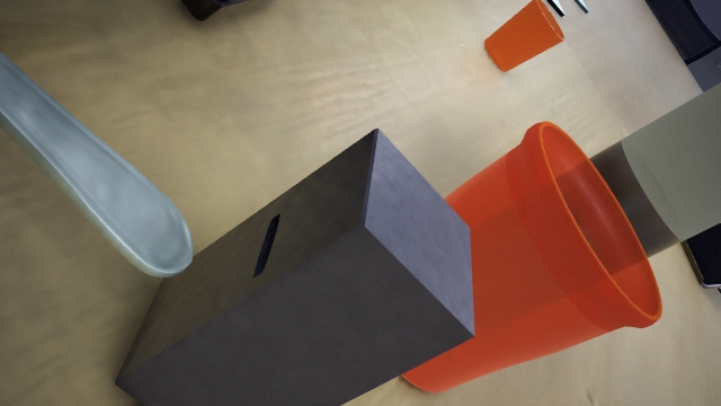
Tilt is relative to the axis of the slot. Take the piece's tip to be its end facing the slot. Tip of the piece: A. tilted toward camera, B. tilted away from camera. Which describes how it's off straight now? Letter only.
B

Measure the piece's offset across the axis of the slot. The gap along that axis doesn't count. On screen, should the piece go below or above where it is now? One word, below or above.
above

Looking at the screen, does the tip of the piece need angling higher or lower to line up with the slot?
Higher
